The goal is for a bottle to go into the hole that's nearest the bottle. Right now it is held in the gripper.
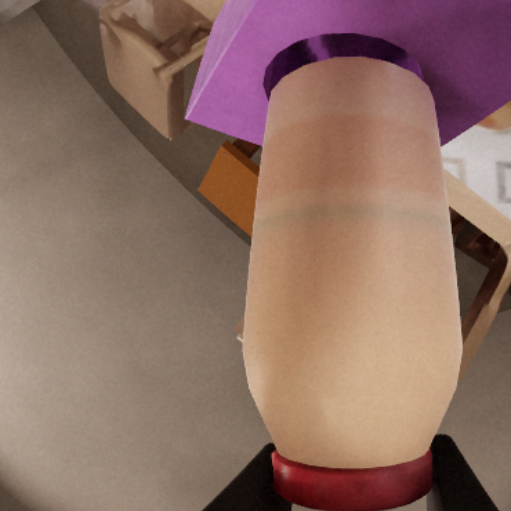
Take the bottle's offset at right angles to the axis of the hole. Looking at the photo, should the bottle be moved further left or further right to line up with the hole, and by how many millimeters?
Further left, 1.8 mm

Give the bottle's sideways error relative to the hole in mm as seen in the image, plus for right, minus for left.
+1.8 mm

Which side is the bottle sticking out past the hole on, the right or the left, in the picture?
right
